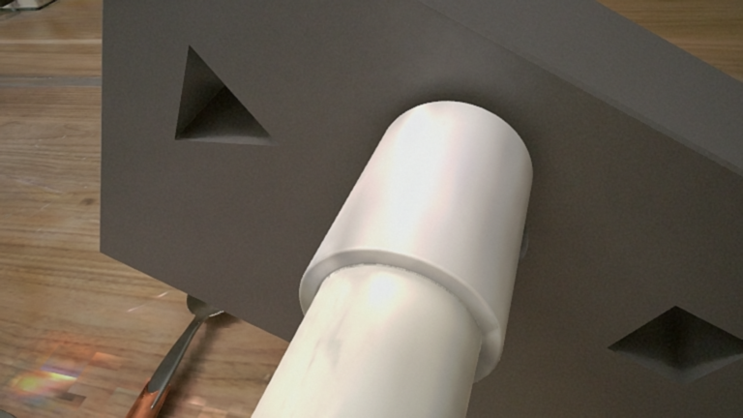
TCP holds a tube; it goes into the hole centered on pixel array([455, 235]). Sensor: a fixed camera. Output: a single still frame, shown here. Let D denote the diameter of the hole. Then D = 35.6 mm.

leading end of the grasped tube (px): [452, 169]
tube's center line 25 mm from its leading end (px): [424, 246]
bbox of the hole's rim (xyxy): [388, 180, 528, 281]
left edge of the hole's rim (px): [388, 218]
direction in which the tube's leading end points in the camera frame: [0.32, -0.62, 0.72]
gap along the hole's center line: 4.8 mm
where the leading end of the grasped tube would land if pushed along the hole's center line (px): [456, 156]
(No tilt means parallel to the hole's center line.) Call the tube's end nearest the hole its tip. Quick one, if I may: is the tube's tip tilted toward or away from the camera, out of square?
Away
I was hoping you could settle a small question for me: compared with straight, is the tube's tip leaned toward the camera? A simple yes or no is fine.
No
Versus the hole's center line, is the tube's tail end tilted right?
no
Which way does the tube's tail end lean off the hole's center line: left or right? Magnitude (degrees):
3° left
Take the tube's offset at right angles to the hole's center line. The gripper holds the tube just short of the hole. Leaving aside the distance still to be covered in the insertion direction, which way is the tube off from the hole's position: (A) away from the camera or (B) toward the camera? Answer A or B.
B
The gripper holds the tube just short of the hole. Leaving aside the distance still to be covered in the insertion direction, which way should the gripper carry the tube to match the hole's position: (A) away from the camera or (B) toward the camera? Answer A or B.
A
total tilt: 4°
